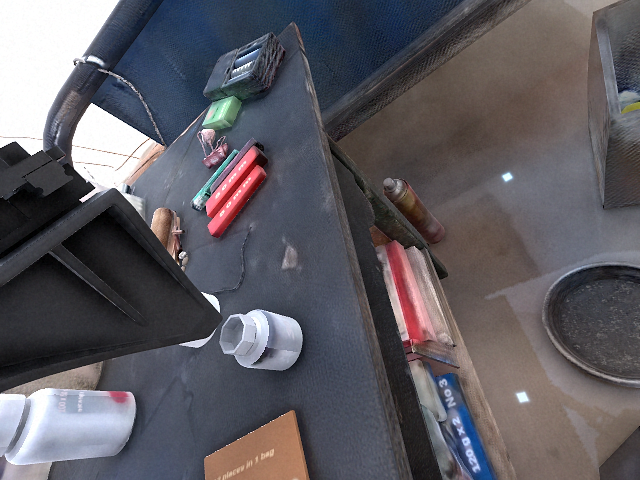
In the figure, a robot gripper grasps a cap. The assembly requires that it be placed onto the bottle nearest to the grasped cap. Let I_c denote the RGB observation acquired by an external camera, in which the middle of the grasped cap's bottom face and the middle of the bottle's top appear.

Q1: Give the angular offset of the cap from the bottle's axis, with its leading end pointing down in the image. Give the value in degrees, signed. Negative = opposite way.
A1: 1

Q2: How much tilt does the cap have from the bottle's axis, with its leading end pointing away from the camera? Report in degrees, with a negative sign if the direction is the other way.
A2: 0

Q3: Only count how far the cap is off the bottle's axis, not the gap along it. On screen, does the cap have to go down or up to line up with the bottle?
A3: Down

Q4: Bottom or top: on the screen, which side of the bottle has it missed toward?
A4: top

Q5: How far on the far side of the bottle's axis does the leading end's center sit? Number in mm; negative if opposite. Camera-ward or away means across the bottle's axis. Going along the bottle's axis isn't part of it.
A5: 7.2

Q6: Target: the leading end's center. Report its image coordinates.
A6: [205, 321]

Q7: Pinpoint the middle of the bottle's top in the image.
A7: [232, 333]

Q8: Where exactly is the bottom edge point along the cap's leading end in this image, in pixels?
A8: [197, 347]

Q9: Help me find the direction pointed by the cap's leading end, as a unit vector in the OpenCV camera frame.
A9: [0.61, 0.38, 0.69]

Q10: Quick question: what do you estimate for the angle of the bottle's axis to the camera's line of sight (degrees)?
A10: 54

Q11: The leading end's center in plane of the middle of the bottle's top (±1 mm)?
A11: No

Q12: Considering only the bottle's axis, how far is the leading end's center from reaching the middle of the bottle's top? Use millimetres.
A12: 13.3 mm

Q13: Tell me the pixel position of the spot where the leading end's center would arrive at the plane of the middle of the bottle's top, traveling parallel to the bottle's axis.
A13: [226, 325]

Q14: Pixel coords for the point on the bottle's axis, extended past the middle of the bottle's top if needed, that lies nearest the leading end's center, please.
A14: [211, 329]
